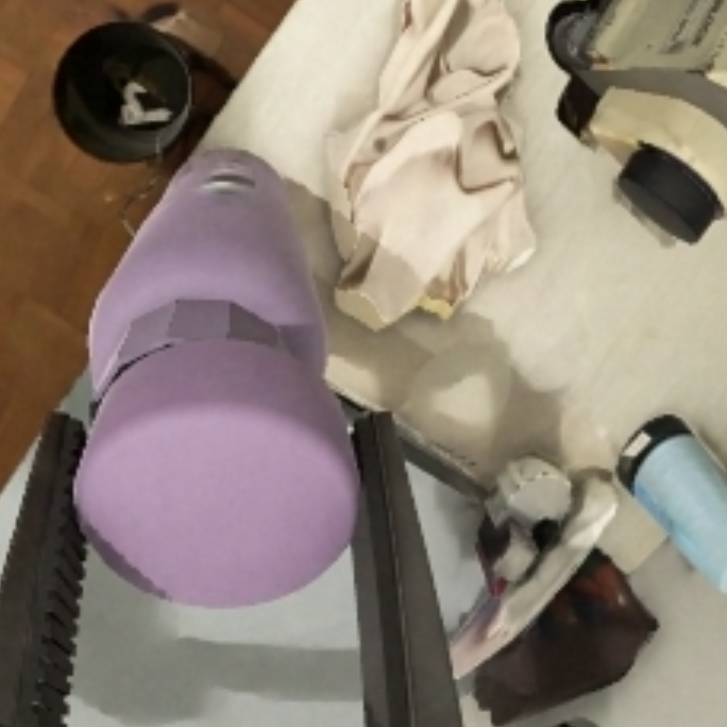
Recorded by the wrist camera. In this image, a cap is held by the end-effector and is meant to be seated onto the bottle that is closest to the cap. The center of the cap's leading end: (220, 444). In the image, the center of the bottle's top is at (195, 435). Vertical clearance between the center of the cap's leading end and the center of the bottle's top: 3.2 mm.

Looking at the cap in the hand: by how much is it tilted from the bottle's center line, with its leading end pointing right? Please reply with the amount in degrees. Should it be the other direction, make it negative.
-1
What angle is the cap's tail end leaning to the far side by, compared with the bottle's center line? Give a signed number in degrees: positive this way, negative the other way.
+4
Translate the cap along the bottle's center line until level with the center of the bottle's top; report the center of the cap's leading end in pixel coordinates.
(221, 436)
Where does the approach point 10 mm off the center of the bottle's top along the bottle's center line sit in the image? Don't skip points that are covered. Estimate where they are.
(191, 460)
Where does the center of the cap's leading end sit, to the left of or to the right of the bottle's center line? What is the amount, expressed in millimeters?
5.8 mm right
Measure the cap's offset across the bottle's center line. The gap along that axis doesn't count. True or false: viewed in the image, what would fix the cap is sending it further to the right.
False
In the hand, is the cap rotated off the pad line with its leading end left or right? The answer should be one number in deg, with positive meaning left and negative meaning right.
-1
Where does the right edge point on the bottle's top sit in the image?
(304, 445)
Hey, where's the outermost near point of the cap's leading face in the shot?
(234, 335)
